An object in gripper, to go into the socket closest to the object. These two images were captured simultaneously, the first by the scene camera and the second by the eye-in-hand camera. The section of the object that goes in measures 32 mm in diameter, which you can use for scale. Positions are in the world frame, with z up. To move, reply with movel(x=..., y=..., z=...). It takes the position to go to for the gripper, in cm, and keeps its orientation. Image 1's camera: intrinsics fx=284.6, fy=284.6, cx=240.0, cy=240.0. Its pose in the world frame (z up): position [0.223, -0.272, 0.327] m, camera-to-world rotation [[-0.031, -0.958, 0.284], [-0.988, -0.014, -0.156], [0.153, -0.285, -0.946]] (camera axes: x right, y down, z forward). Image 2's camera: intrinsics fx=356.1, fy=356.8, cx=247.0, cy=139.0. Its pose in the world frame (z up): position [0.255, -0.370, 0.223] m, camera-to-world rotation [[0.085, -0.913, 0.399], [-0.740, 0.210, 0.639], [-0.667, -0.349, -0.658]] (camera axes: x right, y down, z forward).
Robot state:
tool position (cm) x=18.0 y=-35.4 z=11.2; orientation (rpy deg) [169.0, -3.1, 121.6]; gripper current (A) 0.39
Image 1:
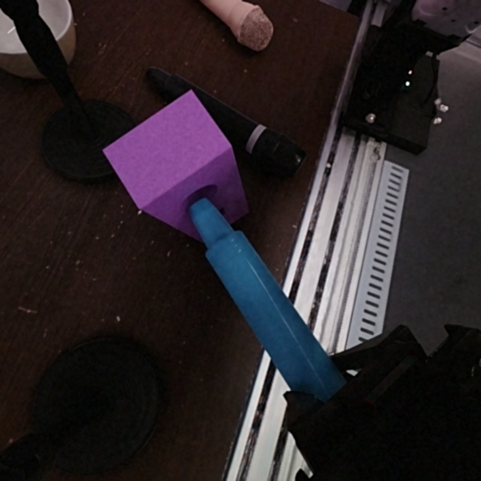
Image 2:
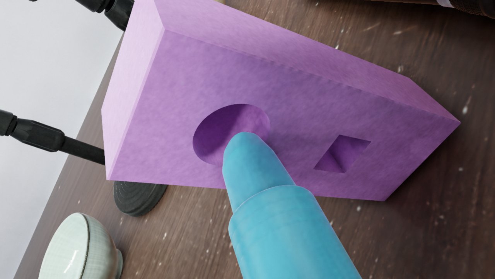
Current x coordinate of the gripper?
18.0 cm
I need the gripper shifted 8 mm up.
movel(x=18.0, y=-35.4, z=12.0)
